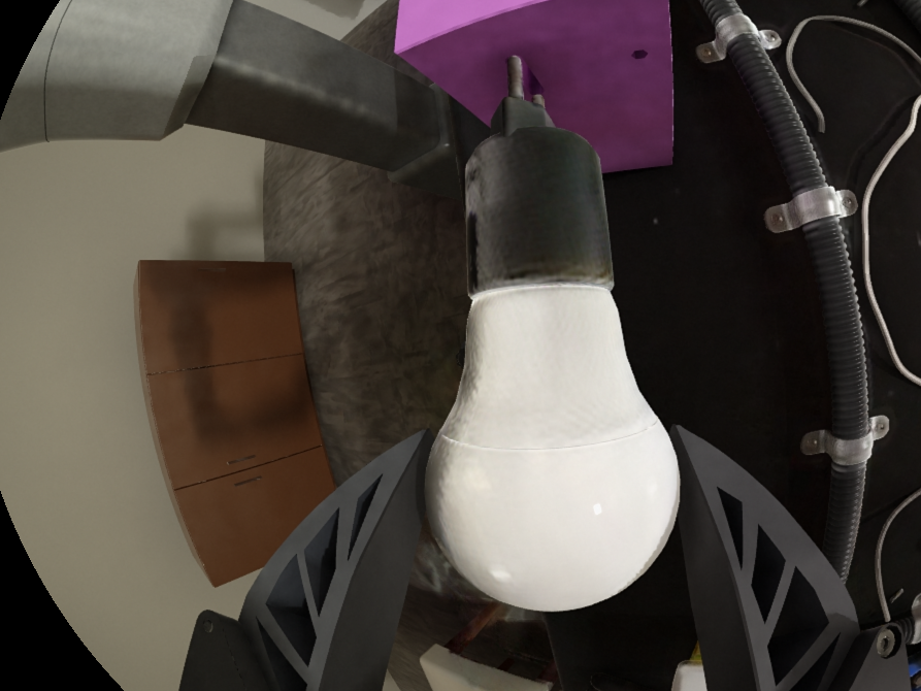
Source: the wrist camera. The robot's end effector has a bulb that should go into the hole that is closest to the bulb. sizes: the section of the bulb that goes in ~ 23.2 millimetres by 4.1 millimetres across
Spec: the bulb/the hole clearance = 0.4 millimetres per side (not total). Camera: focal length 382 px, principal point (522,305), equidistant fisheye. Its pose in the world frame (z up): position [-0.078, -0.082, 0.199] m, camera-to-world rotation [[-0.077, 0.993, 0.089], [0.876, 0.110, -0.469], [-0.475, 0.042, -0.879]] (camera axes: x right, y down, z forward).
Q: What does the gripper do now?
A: Swing the bulb's tail end 8° away from the viewer, pivoting on its leading end. Shift the bulb 3 mm away from the viewer. Then push it straight in.

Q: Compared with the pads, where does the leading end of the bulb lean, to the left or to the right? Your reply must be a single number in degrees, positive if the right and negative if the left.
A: -2

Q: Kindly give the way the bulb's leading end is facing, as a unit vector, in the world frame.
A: [-0.97, -0.22, -0.13]

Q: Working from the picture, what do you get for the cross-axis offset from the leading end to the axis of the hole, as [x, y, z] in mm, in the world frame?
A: [0.2, -1.1, -2.5]

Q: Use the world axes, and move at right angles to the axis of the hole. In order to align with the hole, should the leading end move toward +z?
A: No

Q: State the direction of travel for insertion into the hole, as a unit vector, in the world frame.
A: [-0.99, -0.17, 0.00]

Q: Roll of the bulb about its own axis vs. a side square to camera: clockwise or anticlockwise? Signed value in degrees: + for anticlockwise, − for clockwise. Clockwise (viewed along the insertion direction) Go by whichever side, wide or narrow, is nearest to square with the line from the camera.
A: 18

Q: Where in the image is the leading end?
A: (526,79)

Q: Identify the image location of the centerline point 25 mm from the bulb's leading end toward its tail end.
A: (532,151)

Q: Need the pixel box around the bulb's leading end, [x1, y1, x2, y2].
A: [507, 54, 542, 100]

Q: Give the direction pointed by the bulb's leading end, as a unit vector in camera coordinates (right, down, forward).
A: [-0.06, -0.99, 0.13]

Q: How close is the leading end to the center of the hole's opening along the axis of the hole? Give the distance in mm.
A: 3 mm

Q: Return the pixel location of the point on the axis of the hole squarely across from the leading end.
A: (526,84)

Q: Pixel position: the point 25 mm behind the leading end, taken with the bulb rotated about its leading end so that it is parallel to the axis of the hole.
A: (533,156)

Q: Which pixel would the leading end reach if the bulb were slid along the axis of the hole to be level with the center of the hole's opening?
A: (525,71)
